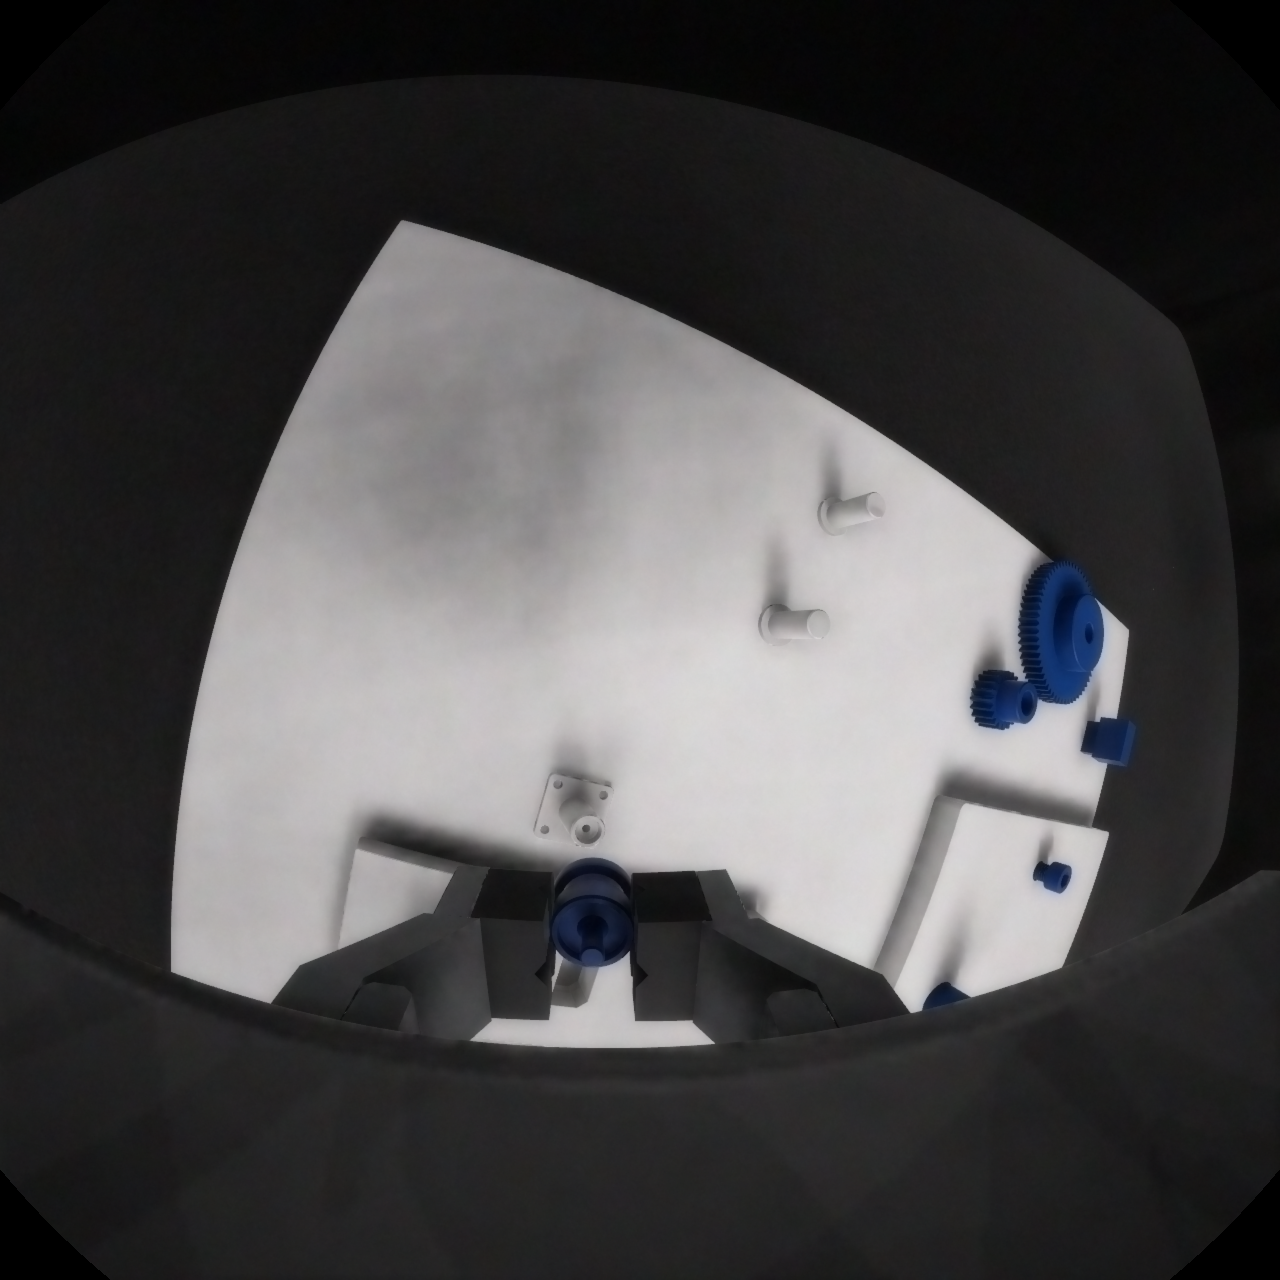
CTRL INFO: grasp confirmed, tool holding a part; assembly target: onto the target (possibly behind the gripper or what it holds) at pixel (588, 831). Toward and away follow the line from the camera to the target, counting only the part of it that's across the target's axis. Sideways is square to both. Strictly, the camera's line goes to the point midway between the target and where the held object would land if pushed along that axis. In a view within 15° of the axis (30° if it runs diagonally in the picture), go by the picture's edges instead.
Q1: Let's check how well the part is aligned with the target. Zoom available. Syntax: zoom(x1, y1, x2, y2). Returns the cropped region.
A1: zoom(460, 750, 700, 990)
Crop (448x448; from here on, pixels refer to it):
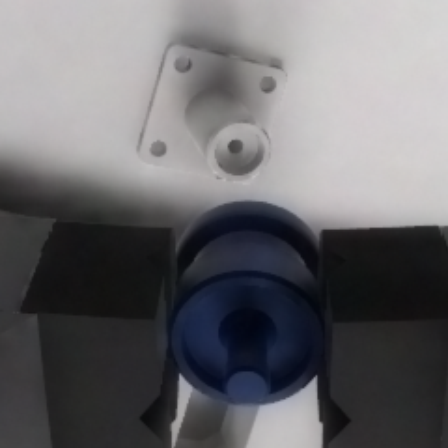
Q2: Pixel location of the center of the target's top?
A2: [239, 152]
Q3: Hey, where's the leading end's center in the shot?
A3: [249, 267]
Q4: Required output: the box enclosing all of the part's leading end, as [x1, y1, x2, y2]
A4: [173, 198, 324, 331]
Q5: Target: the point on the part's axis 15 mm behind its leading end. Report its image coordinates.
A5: [247, 341]
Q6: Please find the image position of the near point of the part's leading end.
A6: [210, 207]
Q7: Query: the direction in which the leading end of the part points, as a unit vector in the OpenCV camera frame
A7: [-0.07, 0.01, 1.00]
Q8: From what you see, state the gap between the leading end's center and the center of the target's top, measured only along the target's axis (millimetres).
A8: 32.9
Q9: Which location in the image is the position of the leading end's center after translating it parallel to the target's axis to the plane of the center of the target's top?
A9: [182, 154]
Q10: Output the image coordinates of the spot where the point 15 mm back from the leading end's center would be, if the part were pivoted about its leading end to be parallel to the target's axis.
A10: [295, 341]
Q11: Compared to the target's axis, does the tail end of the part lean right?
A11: no
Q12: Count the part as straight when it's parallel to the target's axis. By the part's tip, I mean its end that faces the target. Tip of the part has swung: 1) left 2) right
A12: 2
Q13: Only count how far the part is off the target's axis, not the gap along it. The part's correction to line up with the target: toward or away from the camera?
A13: Away
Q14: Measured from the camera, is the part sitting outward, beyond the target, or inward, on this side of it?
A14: Inward
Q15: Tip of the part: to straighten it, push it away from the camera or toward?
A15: Toward
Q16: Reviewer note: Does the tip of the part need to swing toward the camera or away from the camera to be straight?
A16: The tip needs to swing 8.7° toward the camera.
